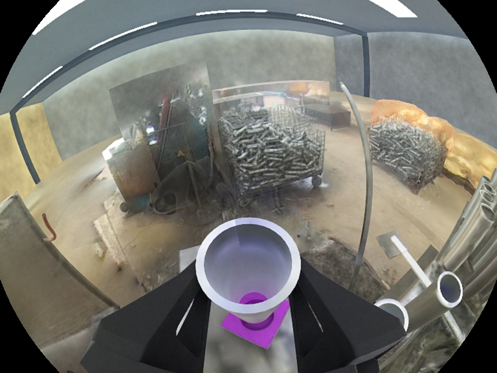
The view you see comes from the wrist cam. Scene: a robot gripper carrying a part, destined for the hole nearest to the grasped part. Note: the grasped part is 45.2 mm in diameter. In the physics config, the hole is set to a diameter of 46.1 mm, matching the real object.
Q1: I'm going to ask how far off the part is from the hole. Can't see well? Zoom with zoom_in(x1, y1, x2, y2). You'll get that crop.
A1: zoom_in(180, 140, 380, 340)
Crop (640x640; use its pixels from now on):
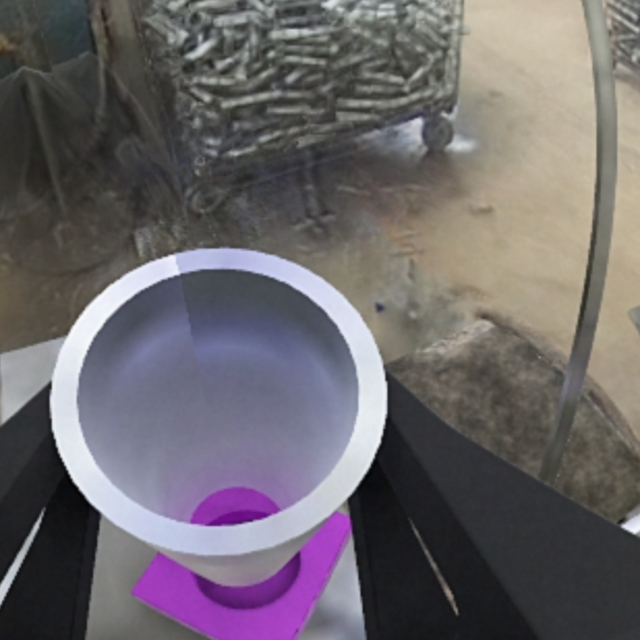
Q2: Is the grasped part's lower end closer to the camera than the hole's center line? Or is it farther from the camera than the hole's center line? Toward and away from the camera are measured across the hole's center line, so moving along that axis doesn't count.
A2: farther
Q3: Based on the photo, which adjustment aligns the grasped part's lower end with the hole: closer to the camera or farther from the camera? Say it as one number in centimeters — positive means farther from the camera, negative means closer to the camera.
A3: -0.5
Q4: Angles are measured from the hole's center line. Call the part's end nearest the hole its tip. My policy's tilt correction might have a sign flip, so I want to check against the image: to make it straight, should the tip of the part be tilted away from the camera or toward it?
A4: The tip should be tilted toward the camera.
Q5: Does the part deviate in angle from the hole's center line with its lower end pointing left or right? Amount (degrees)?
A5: left, 1 deg
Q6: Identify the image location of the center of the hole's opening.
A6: (244, 558)
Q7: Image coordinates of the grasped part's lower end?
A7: (237, 532)
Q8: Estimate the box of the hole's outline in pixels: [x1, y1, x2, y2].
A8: [189, 510, 300, 609]
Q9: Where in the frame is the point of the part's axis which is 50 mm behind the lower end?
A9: (234, 514)
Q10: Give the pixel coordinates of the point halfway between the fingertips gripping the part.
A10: (224, 372)
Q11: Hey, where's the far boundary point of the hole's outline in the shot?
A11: (228, 512)
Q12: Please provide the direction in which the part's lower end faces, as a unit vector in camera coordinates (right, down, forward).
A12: [0.04, 0.70, 0.72]
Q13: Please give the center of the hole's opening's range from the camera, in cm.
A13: 26.1 cm
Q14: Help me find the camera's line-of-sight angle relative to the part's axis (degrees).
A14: 7 deg
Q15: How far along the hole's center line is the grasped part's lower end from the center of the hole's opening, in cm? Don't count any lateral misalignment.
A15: Can't tell exactly at this size: roughly 0 to 2.5 cm. A closer look would settle it.
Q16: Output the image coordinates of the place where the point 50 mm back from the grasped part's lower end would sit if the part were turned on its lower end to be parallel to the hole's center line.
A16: (221, 484)
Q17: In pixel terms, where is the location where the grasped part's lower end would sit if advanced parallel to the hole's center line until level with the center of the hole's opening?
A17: (242, 547)
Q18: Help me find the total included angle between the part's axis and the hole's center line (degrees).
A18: 13 deg
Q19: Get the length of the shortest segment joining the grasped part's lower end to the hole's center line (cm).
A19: 0.6 cm
